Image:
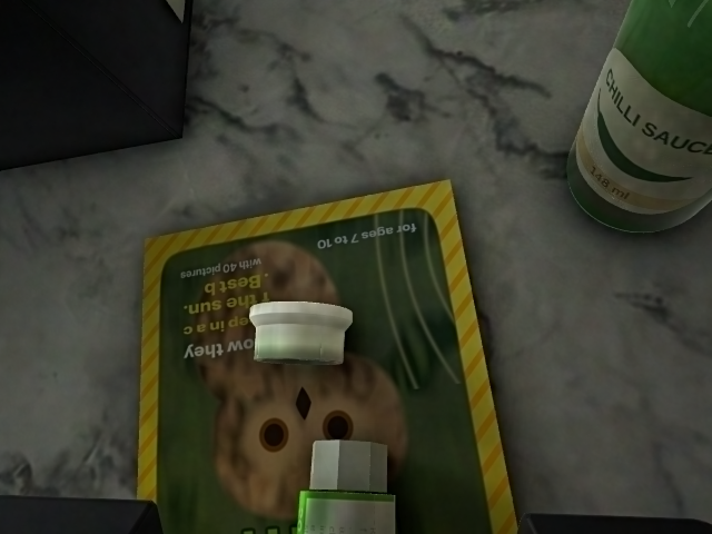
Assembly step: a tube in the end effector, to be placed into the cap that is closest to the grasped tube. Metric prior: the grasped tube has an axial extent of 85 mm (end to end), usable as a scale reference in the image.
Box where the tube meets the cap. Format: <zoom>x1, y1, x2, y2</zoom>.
<zoom>210, 194, 550, 534</zoom>
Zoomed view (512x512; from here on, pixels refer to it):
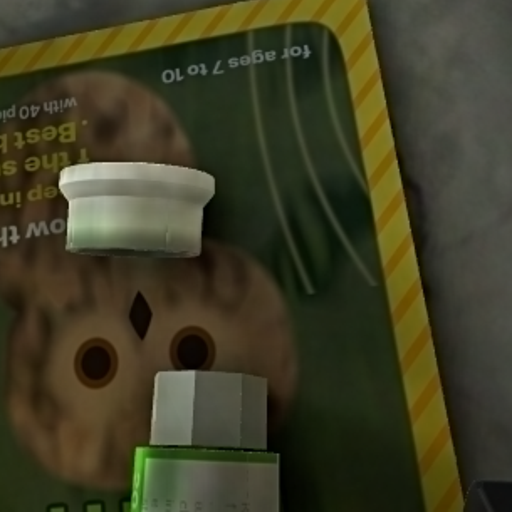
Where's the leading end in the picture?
(210, 376)
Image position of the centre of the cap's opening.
(133, 253)
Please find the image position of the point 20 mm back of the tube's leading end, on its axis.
(205, 484)
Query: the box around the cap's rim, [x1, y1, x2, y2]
[74, 248, 191, 257]
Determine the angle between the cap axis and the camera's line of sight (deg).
86.6 deg
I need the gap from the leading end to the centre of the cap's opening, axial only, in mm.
24.8 mm
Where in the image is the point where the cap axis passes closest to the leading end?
(126, 374)
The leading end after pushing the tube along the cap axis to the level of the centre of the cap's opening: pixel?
(213, 255)
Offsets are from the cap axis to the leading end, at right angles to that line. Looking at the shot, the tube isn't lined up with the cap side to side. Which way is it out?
Right
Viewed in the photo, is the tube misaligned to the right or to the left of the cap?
Right
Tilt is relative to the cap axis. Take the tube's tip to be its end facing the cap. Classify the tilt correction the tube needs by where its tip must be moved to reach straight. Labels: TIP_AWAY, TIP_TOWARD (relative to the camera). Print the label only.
TIP_TOWARD
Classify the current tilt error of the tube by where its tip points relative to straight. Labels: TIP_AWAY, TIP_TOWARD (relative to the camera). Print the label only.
TIP_AWAY
